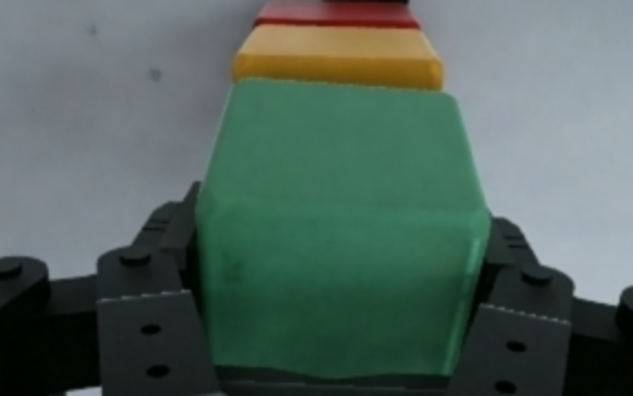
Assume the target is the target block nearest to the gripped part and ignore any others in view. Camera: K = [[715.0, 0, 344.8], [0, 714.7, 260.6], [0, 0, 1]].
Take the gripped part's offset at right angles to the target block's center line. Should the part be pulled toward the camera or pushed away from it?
pulled

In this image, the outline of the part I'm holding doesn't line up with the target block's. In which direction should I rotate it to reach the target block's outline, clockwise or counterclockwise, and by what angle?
Counterclockwise, 3°.

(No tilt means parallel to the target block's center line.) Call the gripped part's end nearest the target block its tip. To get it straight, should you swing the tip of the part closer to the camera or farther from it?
farther

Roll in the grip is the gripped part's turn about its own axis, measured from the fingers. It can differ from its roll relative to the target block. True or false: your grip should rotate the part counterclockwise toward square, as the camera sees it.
True
